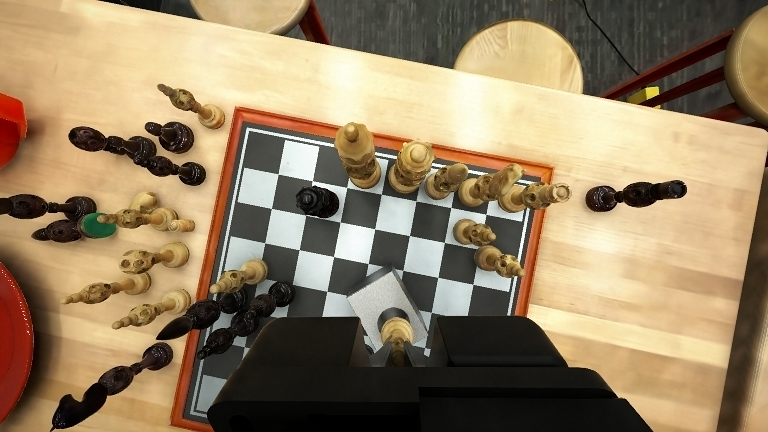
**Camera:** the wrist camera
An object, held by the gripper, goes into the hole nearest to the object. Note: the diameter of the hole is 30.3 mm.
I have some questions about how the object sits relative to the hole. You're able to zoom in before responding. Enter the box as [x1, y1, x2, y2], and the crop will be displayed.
[330, 240, 500, 410]
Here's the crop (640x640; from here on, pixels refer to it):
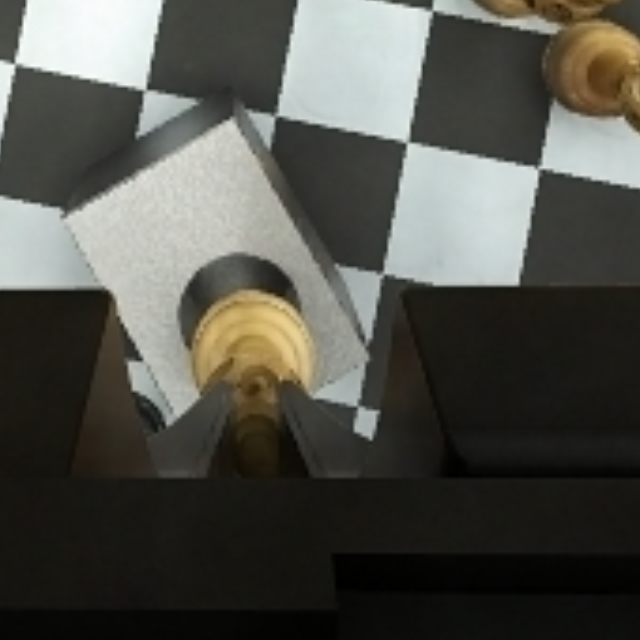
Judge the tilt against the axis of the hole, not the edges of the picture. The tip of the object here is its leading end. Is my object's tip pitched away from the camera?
Yes.
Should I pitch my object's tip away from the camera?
No.
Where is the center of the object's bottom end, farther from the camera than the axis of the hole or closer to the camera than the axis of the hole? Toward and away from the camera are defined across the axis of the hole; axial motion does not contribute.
farther
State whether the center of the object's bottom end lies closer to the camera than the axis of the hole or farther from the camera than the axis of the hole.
farther
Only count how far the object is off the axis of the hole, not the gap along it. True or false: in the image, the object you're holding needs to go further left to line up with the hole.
True
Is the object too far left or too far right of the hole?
right
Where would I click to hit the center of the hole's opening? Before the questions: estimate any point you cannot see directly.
(239, 316)
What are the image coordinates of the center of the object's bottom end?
(252, 357)
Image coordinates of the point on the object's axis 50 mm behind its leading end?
(255, 426)
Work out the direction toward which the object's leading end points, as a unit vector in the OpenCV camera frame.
[0.04, 0.25, 0.97]
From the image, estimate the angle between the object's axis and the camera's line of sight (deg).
13°
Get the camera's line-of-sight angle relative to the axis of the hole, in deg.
24°
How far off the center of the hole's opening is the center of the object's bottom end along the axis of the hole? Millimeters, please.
11.9 mm
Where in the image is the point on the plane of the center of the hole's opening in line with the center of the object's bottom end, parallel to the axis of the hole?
(250, 333)
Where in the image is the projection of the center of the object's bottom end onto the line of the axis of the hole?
(241, 339)
